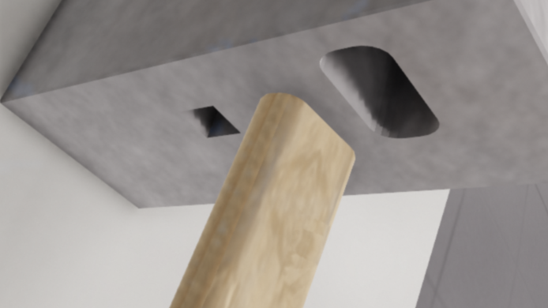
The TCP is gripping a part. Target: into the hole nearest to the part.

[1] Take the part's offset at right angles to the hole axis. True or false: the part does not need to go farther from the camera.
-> True

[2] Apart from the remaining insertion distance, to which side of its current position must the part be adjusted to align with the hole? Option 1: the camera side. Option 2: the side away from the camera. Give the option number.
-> 1

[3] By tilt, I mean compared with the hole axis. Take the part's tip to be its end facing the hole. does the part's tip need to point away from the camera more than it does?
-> yes

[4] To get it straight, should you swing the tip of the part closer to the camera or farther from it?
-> farther

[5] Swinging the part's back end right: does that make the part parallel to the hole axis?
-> yes

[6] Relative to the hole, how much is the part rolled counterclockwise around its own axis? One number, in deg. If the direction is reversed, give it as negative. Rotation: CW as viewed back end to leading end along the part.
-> 1

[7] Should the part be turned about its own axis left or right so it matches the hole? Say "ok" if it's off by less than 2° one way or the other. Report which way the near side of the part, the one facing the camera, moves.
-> ok
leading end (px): (310, 125)
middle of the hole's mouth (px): (380, 95)
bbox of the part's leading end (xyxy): [262, 89, 357, 156]
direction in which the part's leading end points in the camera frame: [0.36, -0.82, 0.44]
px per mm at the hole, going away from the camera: 2.9
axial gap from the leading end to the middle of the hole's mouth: 10.5 mm
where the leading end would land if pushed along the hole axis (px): (323, 83)
